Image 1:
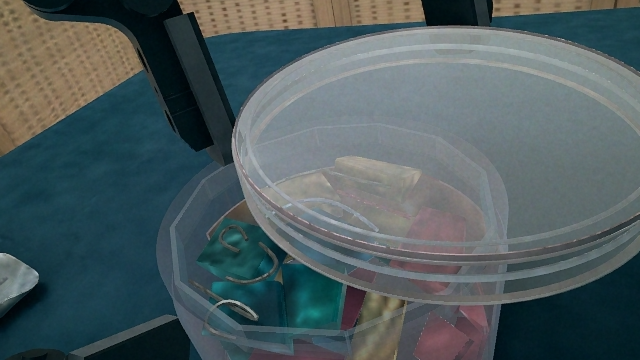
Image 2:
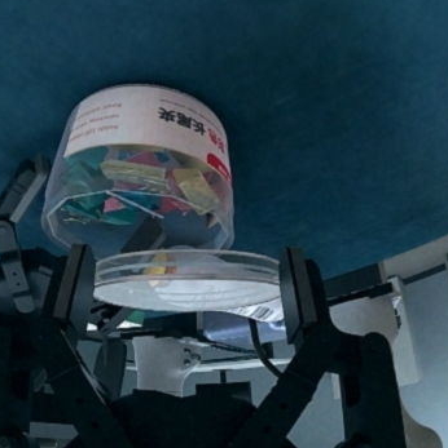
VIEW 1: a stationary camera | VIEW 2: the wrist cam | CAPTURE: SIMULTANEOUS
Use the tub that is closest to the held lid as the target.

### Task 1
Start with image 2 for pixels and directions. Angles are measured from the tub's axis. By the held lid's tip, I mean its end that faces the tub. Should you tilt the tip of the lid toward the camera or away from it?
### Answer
away
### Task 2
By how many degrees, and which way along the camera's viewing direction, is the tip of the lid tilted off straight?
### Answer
5° toward the camera
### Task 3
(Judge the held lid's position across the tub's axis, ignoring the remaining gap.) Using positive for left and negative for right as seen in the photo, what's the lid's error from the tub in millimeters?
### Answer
-26.4 mm
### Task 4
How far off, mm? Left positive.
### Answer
-26.4 mm
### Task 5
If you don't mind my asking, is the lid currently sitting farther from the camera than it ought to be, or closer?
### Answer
farther
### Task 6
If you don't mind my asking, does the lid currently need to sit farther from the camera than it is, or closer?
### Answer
closer
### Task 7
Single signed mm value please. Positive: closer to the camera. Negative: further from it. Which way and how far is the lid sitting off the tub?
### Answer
-14.9
